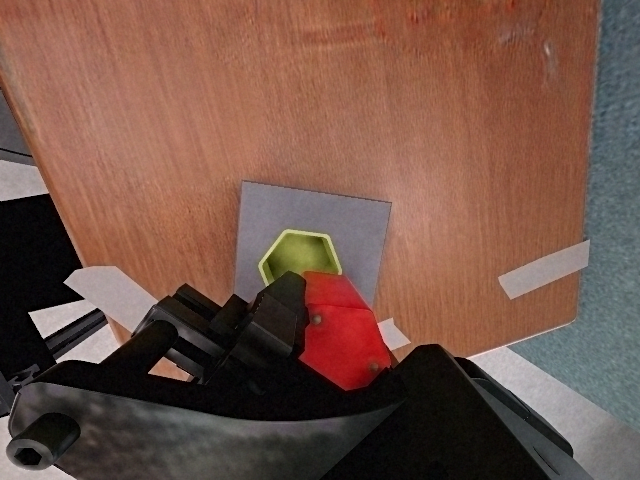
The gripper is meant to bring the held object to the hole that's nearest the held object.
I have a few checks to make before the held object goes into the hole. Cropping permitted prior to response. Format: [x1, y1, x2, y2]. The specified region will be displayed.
[170, 190, 370, 390]
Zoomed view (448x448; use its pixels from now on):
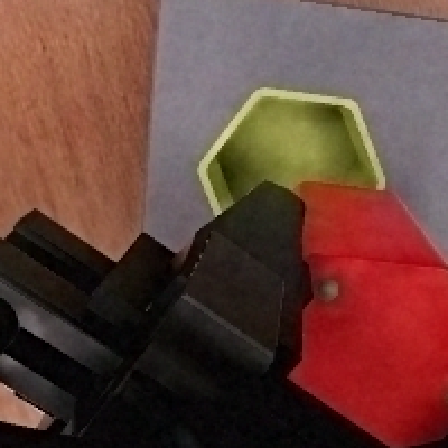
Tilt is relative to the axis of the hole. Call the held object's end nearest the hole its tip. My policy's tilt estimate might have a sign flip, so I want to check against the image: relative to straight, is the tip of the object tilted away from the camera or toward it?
The tip is tilted away from the camera.
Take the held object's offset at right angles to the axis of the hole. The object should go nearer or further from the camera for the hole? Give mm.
Nearer, 17.9 mm.
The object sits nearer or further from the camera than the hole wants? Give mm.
Further, 17.9 mm.
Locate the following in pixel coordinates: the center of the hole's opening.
(292, 177)
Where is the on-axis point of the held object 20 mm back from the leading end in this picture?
(342, 313)
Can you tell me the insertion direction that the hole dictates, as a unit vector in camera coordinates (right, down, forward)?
[-0.18, -0.18, 0.97]
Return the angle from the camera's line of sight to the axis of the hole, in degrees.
19 degrees
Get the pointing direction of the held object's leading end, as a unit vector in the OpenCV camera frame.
[-0.09, -0.13, 0.99]
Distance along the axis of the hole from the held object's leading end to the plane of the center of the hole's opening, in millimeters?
16.9 mm
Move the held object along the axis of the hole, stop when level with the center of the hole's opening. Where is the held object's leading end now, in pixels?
(322, 235)
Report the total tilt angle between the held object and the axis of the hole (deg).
6 degrees
